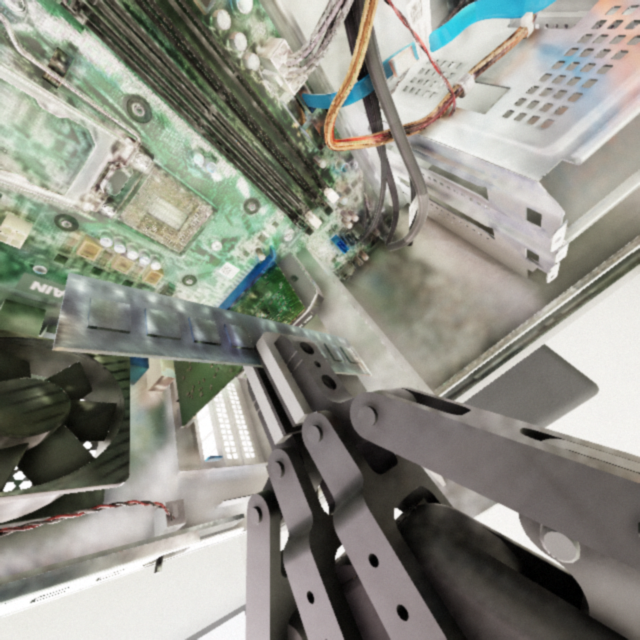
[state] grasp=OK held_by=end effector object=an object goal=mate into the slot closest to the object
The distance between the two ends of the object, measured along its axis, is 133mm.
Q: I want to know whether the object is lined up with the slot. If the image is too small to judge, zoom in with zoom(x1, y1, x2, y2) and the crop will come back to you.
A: zoom(140, 210, 430, 500)
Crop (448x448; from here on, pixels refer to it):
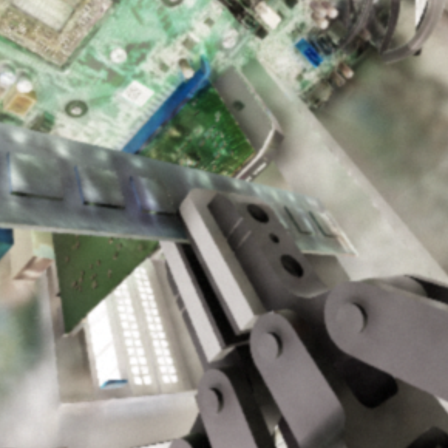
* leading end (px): (336, 226)
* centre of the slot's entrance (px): (332, 225)
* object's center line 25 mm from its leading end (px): (295, 219)
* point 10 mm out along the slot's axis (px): (320, 219)
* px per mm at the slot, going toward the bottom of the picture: 2.4
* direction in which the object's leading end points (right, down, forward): [0.68, 0.19, 0.71]
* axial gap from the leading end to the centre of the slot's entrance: 5 mm
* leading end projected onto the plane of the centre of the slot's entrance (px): (342, 228)

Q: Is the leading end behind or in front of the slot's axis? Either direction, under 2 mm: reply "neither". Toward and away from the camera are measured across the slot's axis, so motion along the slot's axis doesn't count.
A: in front

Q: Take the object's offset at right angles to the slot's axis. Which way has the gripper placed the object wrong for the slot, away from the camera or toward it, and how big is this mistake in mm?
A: Toward the camera, 5 mm.

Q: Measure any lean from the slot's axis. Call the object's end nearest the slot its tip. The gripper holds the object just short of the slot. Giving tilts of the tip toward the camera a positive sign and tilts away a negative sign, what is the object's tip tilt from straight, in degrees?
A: +4°

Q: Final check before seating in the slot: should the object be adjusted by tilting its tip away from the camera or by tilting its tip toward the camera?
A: It should be adjusted by tilting its tip 4° away from the camera.

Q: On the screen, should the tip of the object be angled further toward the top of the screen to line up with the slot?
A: No

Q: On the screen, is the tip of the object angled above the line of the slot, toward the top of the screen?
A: Yes
